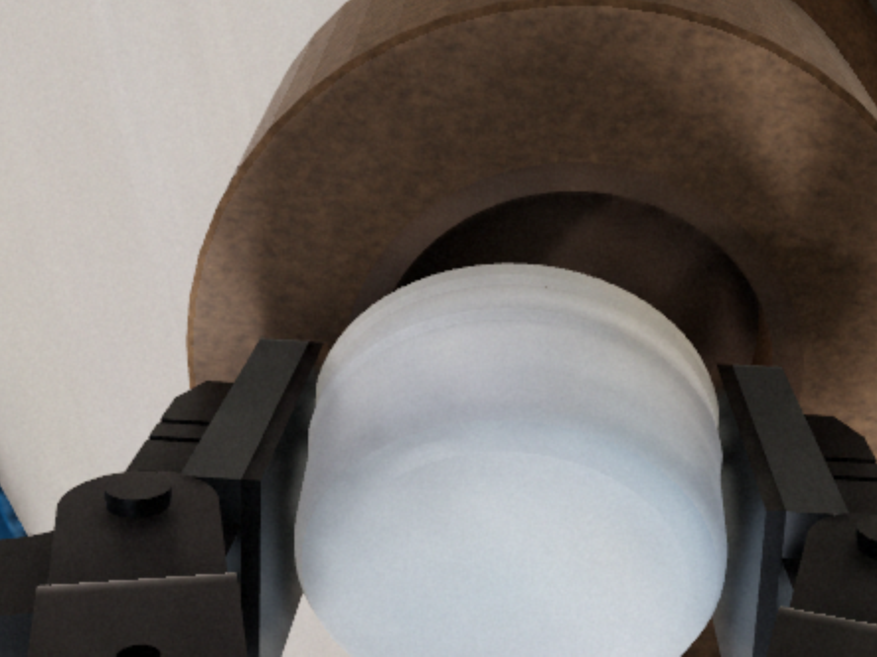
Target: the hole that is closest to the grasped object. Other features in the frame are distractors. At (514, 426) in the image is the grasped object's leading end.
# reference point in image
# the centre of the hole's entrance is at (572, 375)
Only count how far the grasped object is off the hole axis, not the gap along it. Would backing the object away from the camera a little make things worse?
No
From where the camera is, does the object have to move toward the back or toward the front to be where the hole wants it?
back
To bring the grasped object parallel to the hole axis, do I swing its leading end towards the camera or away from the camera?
away
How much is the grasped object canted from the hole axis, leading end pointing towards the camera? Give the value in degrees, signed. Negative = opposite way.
10
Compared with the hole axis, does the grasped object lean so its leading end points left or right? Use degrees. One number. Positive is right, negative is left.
1
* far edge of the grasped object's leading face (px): (519, 569)
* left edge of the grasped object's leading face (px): (313, 424)
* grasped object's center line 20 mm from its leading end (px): (508, 575)
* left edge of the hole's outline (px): (373, 376)
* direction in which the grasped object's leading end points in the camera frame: [0.05, -0.54, 0.84]
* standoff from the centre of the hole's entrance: 12 mm
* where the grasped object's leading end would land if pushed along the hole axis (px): (516, 368)
